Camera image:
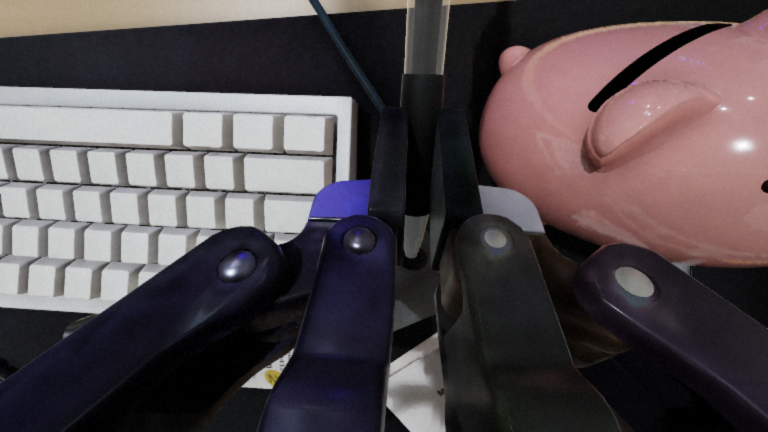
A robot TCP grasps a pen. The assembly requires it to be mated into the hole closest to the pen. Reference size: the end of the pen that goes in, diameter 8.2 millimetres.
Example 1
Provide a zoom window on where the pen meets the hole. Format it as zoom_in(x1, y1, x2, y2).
zoom_in(310, 170, 460, 320)
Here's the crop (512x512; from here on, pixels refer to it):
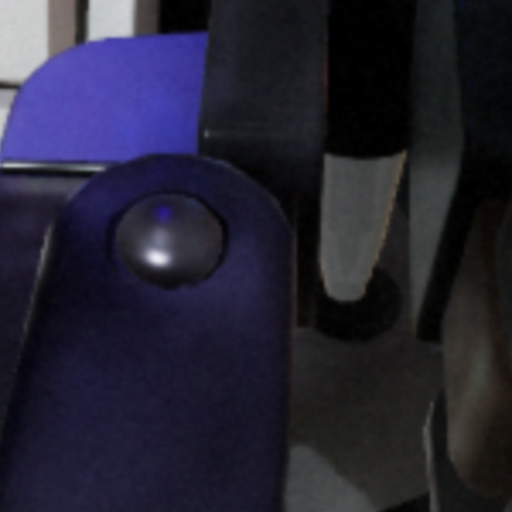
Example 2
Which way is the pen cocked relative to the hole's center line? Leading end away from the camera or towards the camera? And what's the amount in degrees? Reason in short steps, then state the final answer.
Leading end at (344, 291)
20 mm back along its center line: (357, 104)
If it were straight, that would be at (363, 143)
The difference has a component of 46.8 px away from the camera
At about 7.67 px/mm, that's 46.8 / 7.67 = 6.1 mm
Its rear end leans asin(6.1 / 20) = 18° that way, so its leading end points towards the camera
=> towards, 18 degrees
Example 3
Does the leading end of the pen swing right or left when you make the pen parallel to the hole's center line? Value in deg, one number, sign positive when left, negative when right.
3
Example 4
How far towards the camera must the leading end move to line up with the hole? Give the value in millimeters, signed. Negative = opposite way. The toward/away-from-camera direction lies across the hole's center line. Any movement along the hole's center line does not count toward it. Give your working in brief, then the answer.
Leading end at (344, 291), hole at (349, 298)
Gap along the axis ≈ 5.5 mm
Pushed straight in, it lands at (340, 324)
Its miss has a component of 27.0 px towards the camera
Scale that way ≈ 7.75 px/mm
Offset = 27.0 / 7.75 = 3.5 mm
=> -3.5
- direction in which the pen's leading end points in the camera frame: [-0.02, 0.90, 0.44]
